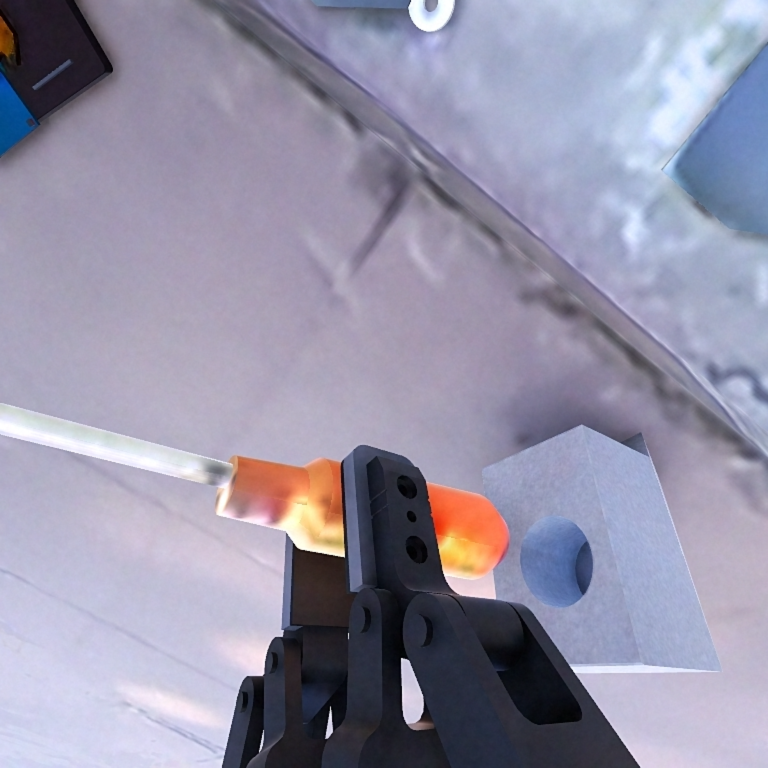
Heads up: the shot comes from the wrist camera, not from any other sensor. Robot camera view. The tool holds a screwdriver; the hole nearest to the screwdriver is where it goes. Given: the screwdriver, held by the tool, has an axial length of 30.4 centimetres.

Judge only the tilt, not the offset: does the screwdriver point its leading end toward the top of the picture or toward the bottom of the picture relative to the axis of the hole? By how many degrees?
Up, 1°
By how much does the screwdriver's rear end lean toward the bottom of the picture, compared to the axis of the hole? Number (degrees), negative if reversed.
+1
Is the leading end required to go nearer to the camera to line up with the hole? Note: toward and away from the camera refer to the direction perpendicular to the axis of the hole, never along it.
Yes
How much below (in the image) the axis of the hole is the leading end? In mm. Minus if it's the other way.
-1.6
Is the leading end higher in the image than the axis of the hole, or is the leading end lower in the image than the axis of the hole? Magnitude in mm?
Higher, 1.6 mm
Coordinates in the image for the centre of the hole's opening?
(553, 559)
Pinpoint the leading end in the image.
(490, 539)
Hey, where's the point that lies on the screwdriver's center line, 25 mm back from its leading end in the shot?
(437, 527)
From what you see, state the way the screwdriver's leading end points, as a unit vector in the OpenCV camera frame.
[0.82, 0.32, 0.47]
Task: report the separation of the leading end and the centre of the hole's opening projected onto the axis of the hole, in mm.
21.3 mm
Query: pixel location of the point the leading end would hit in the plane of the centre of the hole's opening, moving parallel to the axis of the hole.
(530, 549)
